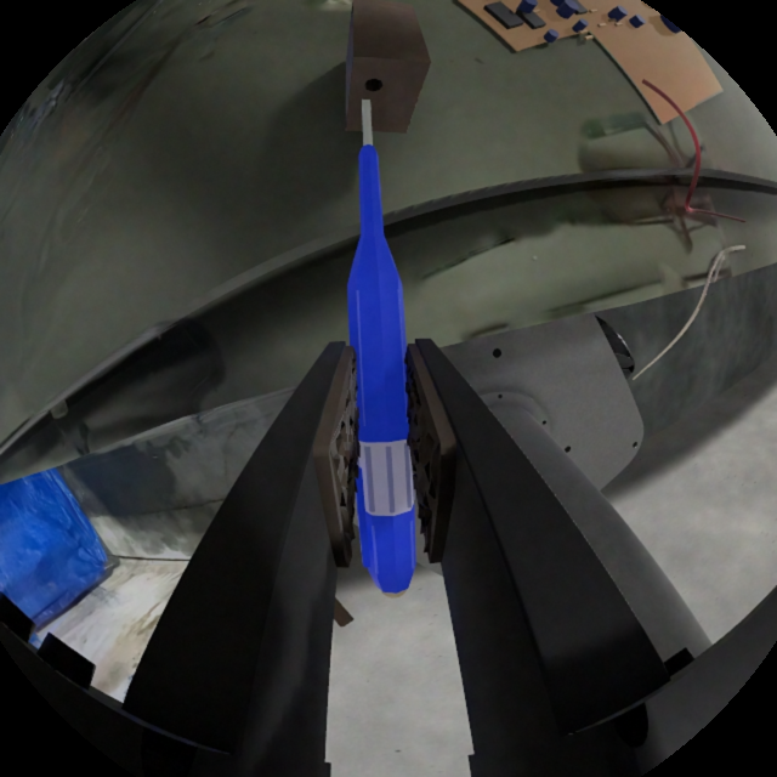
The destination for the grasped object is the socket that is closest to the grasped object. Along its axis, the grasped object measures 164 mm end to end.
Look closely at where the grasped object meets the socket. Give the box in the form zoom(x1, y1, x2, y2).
zoom(310, 40, 440, 170)
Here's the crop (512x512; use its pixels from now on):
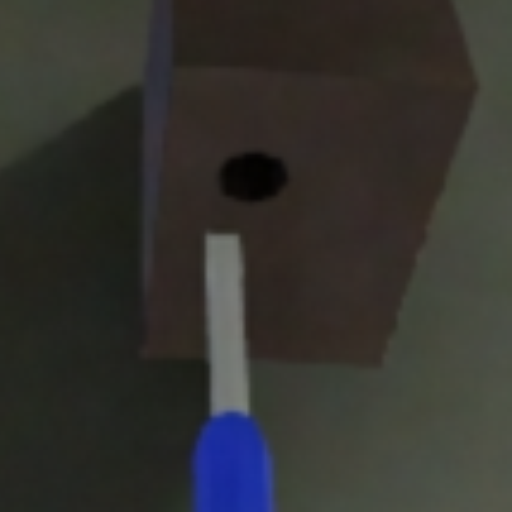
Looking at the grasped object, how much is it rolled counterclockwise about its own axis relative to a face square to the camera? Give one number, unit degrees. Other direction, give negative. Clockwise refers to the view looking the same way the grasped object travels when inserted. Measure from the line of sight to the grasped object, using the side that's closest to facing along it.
-8
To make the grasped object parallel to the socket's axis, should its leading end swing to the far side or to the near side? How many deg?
near side, 1°
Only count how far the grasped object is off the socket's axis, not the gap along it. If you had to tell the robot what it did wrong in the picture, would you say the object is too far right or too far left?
I'd say it's too far left.
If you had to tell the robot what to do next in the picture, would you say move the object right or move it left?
I'd say move it right.
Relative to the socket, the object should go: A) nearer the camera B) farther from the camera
A
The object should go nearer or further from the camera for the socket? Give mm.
Nearer, 2 mm.
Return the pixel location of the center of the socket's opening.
[252, 177]
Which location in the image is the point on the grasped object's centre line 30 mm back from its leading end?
[232, 453]
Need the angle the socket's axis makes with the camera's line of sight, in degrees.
37°
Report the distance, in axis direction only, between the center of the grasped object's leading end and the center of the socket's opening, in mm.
7 mm
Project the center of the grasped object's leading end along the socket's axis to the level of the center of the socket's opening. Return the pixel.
[219, 194]
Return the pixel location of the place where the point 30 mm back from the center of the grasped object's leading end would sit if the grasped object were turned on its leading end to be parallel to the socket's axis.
[234, 455]
